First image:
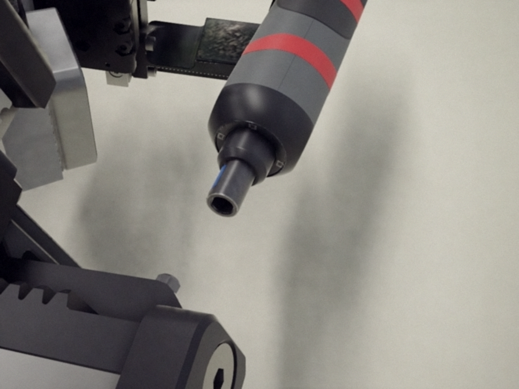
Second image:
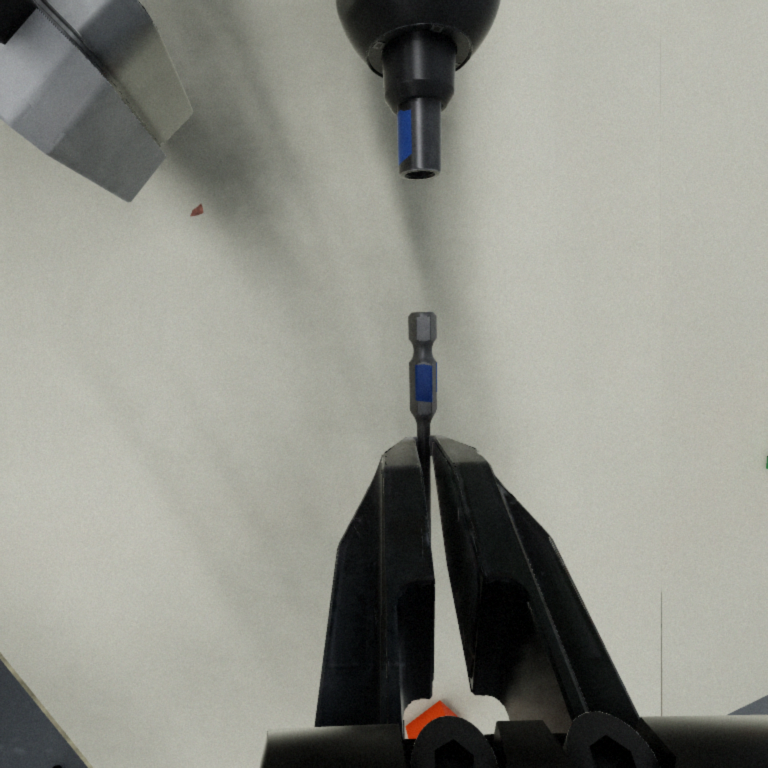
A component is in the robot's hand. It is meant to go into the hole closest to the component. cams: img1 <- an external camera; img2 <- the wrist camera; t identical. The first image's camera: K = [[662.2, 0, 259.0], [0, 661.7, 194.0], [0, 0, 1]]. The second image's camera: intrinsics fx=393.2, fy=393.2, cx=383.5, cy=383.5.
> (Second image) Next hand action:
Tilt the component's rear end 3° away from the camera, pivoting on its leading end. Move the component 0.0061 m away from the camera. Then push it straight in.
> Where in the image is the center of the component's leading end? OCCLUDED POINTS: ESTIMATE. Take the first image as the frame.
[170, 280]
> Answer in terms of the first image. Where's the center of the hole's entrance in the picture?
[222, 205]
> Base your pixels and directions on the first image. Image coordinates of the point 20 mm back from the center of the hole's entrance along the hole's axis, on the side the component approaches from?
[195, 258]
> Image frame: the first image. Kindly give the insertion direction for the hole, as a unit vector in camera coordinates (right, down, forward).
[0.32, -0.71, 0.63]
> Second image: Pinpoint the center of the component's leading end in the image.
[422, 311]
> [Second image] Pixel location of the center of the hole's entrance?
[419, 175]
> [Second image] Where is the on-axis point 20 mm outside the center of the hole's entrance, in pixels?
[420, 260]
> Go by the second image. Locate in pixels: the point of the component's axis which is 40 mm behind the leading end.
[423, 461]
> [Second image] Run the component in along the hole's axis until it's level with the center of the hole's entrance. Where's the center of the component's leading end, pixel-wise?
[421, 168]
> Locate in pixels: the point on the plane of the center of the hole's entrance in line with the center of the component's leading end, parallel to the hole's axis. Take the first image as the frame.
[216, 191]
